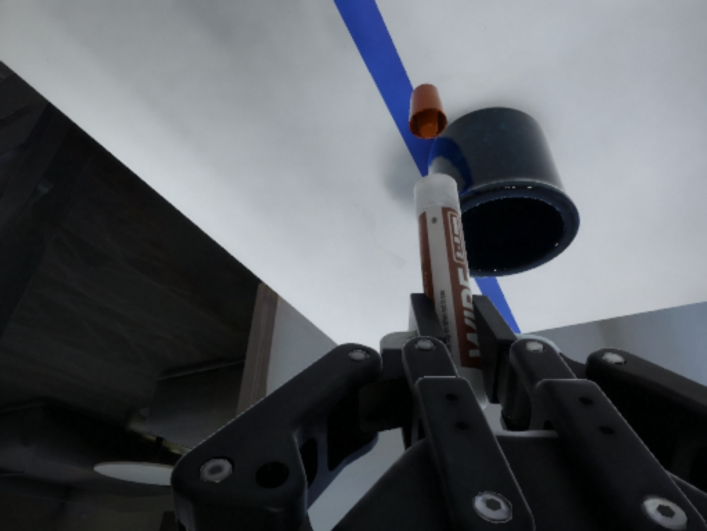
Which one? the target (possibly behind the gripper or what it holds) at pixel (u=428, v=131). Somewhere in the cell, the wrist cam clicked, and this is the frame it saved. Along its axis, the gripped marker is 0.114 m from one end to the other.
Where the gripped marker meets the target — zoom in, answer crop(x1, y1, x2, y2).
crop(300, 80, 510, 290)
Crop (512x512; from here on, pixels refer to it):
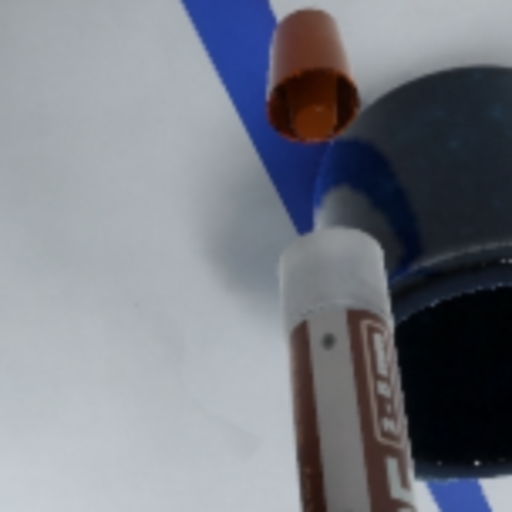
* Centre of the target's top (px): [314, 124]
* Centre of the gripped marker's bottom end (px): [329, 261]
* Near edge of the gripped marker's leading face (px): [326, 226]
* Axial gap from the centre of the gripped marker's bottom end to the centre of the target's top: 43.0 mm
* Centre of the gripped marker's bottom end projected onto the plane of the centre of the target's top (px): [314, 104]

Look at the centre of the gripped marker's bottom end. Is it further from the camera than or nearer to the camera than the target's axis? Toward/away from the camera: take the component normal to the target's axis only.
Nearer

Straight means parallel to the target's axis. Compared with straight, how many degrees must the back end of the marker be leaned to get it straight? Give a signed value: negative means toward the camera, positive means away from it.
-4.6°
